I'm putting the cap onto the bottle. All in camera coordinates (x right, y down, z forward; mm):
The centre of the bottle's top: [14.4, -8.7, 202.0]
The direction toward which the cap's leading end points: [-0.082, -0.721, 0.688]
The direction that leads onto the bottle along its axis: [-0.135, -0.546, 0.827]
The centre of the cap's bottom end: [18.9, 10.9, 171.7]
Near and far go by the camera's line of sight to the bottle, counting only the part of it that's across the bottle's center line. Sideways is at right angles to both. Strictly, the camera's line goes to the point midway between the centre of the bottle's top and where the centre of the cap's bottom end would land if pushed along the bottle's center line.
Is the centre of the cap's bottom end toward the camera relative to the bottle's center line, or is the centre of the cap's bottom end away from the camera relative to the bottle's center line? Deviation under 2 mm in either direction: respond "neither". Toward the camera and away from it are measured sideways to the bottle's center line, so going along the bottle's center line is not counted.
neither
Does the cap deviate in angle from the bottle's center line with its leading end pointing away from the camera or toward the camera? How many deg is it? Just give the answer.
toward, 11°
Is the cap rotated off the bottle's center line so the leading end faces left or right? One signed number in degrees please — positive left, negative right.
-7
